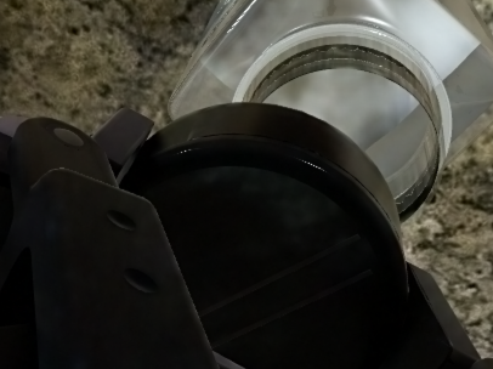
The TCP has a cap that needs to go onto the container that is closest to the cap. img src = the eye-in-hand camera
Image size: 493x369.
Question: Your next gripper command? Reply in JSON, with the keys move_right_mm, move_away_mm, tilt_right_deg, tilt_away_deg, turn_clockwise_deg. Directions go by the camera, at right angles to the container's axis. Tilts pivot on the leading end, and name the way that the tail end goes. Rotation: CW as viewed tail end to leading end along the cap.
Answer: {"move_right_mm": 16.5, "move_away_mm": 1.9, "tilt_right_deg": 1, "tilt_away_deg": 4, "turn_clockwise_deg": 0}
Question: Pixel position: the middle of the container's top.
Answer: (337, 161)
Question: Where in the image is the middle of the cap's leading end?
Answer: (252, 237)
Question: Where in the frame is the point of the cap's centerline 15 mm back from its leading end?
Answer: (242, 280)
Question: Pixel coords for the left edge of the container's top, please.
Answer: (234, 153)
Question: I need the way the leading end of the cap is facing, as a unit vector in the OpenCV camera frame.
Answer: [0.16, -0.42, 0.89]
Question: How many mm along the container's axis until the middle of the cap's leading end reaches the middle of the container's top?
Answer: 38.1 mm
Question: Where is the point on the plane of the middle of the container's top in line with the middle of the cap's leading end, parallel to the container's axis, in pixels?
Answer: (267, 149)
